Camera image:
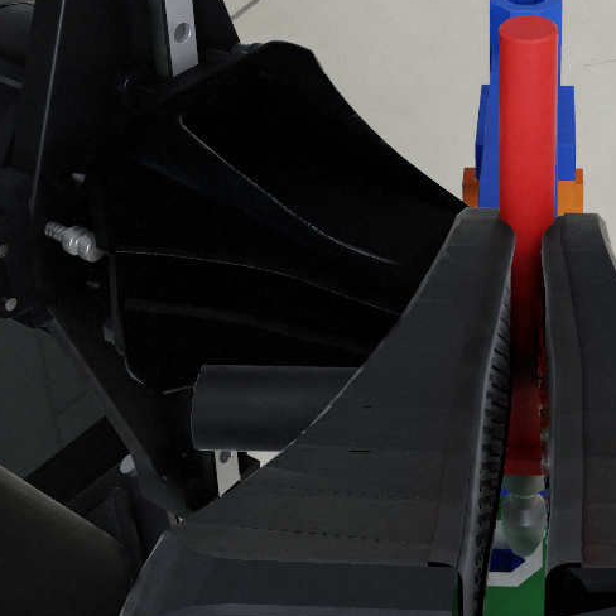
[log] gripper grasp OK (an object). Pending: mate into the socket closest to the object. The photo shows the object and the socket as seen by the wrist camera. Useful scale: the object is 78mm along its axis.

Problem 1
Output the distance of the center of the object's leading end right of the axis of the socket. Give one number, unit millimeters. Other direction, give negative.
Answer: 3.0
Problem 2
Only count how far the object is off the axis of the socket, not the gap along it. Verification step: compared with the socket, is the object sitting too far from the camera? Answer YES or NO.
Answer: NO
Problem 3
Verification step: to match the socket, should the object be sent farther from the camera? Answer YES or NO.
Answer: YES
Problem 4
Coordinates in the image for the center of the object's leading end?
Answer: (523, 548)
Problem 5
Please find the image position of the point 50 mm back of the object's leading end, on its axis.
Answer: (526, 240)
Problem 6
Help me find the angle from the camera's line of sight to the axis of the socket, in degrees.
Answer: 41.7°
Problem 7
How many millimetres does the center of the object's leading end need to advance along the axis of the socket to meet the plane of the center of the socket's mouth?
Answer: 2.7 mm
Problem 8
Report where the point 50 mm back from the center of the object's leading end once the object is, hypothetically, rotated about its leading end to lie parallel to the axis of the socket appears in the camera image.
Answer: (529, 238)
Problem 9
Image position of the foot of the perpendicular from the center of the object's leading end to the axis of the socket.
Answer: (501, 538)
